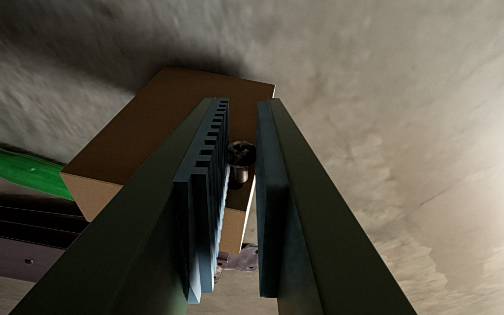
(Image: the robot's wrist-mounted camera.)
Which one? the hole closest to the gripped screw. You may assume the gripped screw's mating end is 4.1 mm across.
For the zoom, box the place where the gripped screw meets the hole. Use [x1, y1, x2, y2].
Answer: [190, 110, 290, 210]
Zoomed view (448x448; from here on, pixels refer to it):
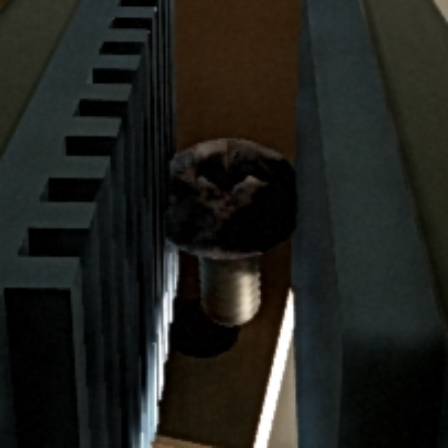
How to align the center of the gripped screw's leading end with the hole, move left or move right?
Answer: left
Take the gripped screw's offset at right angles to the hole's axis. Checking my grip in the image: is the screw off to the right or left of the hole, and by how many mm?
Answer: Right, 2 mm
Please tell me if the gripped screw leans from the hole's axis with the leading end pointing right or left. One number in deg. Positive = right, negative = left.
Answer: 6
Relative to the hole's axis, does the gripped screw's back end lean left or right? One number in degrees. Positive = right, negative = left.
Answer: -6
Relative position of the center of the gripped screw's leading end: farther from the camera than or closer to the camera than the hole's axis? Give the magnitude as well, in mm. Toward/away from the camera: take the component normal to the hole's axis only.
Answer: farther, 1 mm
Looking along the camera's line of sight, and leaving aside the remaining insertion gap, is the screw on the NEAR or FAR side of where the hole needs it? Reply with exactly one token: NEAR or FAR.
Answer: FAR
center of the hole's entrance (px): (200, 327)
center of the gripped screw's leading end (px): (230, 306)
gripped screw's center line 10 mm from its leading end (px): (227, 208)
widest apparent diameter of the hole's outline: 77 px
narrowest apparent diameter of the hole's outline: 59 px
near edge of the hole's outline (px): (196, 357)
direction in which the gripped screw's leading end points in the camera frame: [-0.01, 0.70, 0.71]
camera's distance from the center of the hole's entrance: 8.6 cm
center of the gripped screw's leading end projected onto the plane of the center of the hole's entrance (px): (228, 321)
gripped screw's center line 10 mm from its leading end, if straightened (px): (243, 206)
